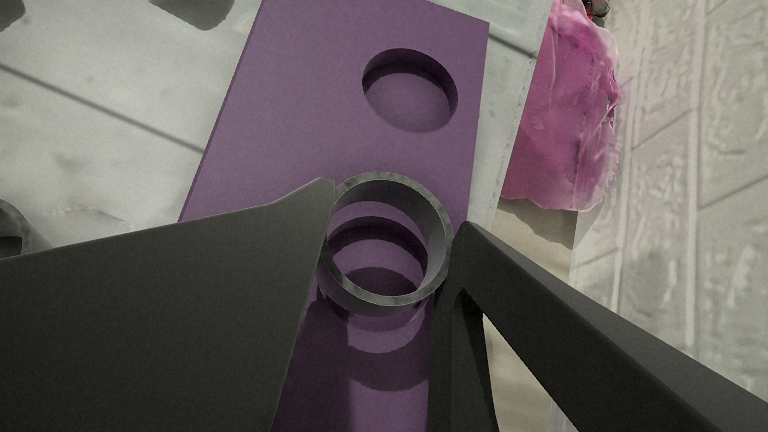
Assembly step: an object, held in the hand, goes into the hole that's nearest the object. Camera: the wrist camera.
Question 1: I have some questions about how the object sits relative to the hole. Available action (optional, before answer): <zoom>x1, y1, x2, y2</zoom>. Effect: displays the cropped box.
<zoom>200, 140, 450, 390</zoom>
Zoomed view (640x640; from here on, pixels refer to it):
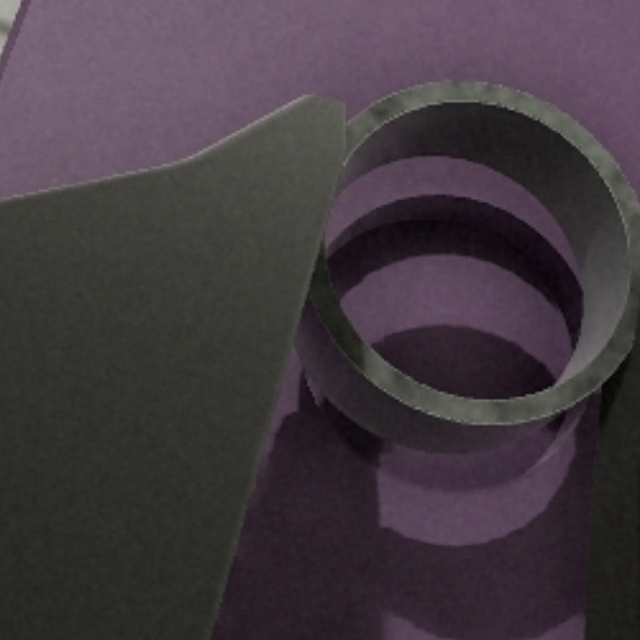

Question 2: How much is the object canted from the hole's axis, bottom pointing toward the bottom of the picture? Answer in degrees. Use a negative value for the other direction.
0

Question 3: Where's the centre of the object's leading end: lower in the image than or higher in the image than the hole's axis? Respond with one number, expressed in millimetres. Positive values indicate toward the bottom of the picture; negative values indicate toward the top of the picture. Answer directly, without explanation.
0
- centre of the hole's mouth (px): (451, 336)
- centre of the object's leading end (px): (446, 288)
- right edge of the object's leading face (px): (603, 301)
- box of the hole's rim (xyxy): [300, 195, 596, 489]
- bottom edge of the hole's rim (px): (450, 491)
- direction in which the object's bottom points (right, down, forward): [-0.25, 0.37, 0.89]
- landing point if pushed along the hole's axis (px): (413, 331)
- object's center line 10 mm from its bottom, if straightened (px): (478, 247)
